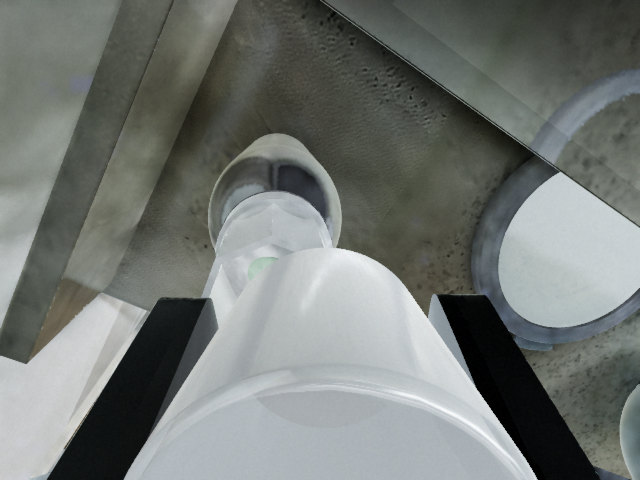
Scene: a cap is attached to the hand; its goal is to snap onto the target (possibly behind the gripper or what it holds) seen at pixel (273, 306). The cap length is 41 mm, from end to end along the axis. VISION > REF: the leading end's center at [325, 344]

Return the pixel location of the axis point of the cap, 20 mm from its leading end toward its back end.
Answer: [326, 411]
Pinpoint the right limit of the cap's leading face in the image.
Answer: [423, 337]
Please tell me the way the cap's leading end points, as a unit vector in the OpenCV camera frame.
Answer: [0.01, -0.15, 0.99]
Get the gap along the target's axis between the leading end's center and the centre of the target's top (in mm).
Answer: 9.8 mm
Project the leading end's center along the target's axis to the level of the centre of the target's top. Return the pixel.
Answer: [319, 316]
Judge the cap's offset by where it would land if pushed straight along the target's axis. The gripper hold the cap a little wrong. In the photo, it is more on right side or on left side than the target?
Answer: Right side
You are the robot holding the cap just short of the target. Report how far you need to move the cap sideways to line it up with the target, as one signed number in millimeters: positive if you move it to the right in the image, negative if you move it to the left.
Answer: -9.2 mm
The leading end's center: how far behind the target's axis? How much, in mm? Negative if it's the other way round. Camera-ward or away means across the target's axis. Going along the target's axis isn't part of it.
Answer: 3.3
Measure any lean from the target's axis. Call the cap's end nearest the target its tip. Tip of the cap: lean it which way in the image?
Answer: Left
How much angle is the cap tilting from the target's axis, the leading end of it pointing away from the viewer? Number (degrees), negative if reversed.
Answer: 10
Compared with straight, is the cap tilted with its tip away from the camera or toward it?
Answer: It's tilted with its tip away from the camera.
